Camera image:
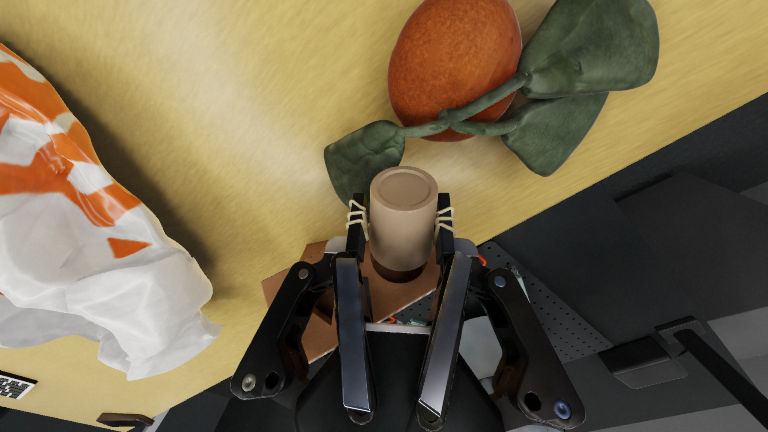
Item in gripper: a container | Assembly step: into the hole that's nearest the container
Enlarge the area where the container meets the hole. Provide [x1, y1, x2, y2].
[320, 160, 480, 320]
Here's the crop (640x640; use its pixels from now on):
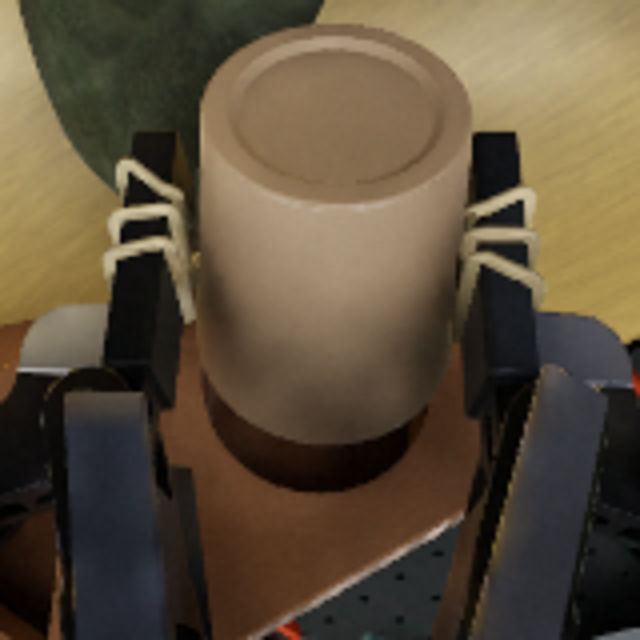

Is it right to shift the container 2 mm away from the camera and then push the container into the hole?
No. That move goes the wrong way. Swing the container's tail end 3° right and 14° towards the camera, pivoting on its leading end. Shift the container 2 mm towards the camera. Then slide it straight in.

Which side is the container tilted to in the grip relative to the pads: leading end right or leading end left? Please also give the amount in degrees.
2° left
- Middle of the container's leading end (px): [323, 329]
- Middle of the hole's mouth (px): [315, 375]
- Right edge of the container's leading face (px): [451, 344]
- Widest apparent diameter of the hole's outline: 230 px
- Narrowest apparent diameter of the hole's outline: 221 px
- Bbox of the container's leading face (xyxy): [197, 232, 451, 445]
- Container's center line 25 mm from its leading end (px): [328, 241]
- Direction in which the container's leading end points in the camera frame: [0.03, 0.64, 0.76]
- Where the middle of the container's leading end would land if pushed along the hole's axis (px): [318, 366]
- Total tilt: 14°
